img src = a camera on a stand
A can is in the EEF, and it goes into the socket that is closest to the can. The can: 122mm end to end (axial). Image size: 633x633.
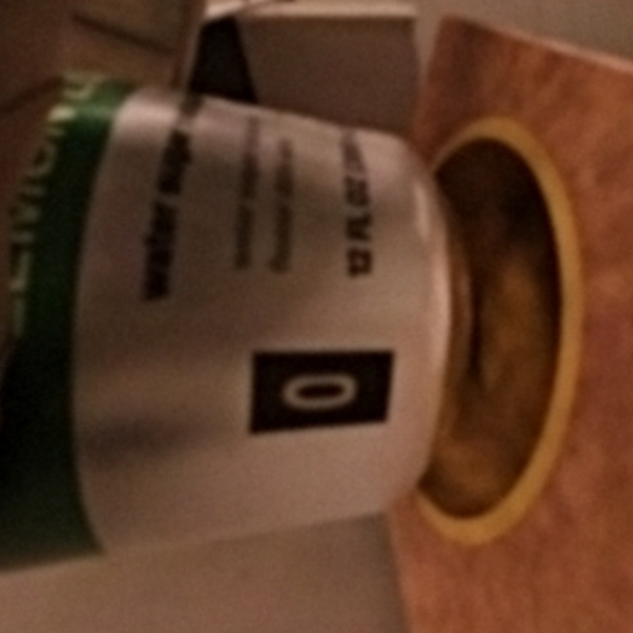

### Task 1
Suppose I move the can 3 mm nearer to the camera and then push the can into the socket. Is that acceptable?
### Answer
Yes. It's already straight, so go ahead.

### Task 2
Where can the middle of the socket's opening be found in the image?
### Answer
(443, 320)

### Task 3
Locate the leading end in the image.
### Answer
(418, 320)

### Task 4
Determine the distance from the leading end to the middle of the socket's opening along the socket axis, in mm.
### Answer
4 mm

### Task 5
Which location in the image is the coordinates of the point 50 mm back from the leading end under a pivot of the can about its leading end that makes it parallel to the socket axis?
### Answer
(88, 298)

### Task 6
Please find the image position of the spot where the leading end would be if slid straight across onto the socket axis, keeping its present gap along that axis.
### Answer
(425, 319)

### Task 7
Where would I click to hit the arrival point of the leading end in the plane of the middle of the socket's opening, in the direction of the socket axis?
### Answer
(436, 321)
